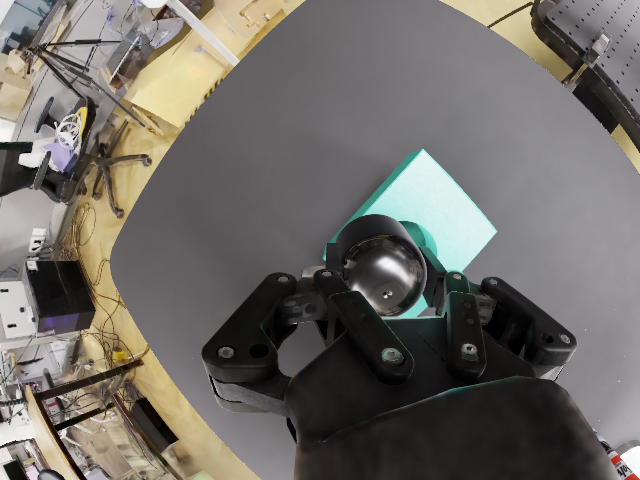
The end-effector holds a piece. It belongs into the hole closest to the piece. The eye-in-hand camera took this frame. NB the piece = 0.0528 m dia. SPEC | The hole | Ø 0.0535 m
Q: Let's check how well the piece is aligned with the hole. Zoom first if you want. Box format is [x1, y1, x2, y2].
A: [250, 170, 460, 380]
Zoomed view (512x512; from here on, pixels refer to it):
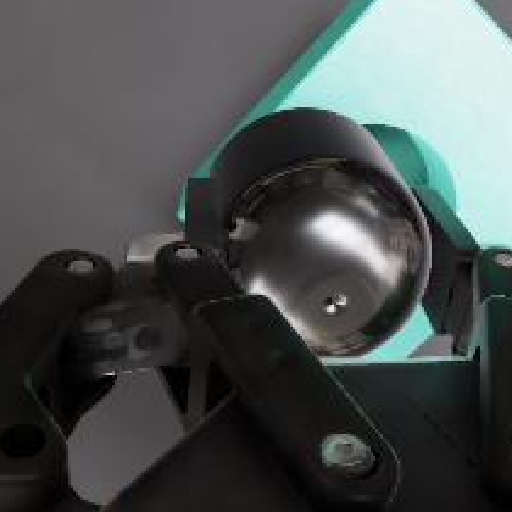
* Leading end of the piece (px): (300, 198)
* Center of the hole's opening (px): (370, 216)
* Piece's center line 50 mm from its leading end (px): (332, 297)
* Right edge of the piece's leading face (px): (391, 198)
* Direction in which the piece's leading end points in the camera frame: [0.03, -0.38, 0.93]
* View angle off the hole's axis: 20 degrees
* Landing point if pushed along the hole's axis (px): (297, 193)
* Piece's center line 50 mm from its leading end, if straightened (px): (325, 259)
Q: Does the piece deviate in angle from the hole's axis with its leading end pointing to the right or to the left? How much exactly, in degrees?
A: Left, 3 degrees
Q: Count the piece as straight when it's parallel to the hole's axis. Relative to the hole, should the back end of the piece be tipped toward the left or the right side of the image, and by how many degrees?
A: Toward the left side, 3 degrees
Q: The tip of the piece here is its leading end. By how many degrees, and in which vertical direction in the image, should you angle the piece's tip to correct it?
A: 10° down
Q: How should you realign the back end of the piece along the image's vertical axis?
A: Tilt it up
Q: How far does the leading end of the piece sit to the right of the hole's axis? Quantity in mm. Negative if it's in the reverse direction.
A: -21.6
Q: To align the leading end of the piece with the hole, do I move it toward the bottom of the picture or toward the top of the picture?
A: Down
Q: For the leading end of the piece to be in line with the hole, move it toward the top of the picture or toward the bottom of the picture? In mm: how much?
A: Down, 6.3 mm
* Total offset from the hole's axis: 22.5 mm
